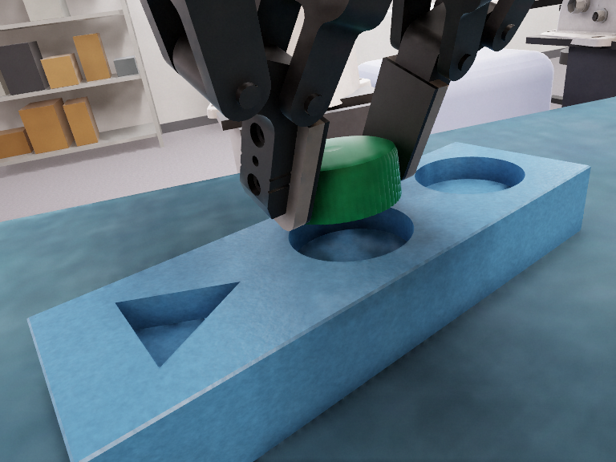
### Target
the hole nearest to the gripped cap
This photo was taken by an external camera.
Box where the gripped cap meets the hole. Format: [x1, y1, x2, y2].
[260, 70, 490, 300]
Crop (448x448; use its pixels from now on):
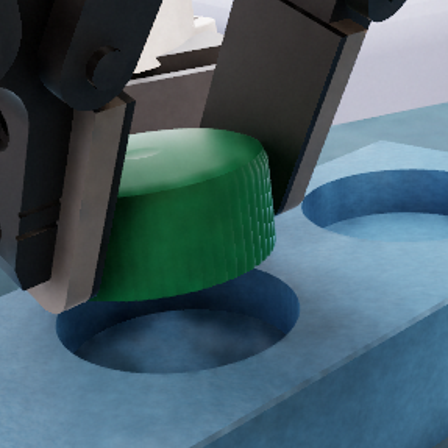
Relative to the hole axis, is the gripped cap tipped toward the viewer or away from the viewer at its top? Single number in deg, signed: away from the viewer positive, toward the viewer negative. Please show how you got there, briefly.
Bottom at [154, 253]
10 mm back along its center line: [146, 198]
If it were straight, that would be at [148, 199]
The difference has a component of 1.2 px away from the viewer
At about 1.99 px/mm, that's 1.2 / 1.99 = 0.6 mm
Its top leans asin(0.6 / 10) = 3° that way, so its bottom points toward the viewer
So: 3
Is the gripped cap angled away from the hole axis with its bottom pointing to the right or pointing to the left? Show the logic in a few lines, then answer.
Bottom at [154, 253]
10 mm back along its center line: [146, 198]
If it were straight, that would be at [148, 199]
The difference has a component of 2.5 px to the left
At about 5.9 px/mm, that's 2.5 / 5.9 = 0.4 mm
Its top leans asin(0.4 / 10) = 2° that way, so its bottom points to the right
So: Right
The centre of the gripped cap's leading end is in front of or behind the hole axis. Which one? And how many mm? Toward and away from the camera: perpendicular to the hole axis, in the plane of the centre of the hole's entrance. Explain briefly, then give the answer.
Bottom at [154, 253], hole at [175, 310]
Gap along the axis ≈ 10.0 mm
Pushed straight in, it lands at [159, 304]
Its miss has a component of 8.2 px away from the viewer
Scale that way ≈ 2.52 px/mm
Offset = 8.2 / 2.52 = 3.3 mm
So: Behind, 3.3 mm
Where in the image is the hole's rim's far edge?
[170, 262]
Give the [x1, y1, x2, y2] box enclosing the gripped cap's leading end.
[36, 213, 275, 302]
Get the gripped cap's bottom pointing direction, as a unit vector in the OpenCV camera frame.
[0.16, 0.91, 0.39]
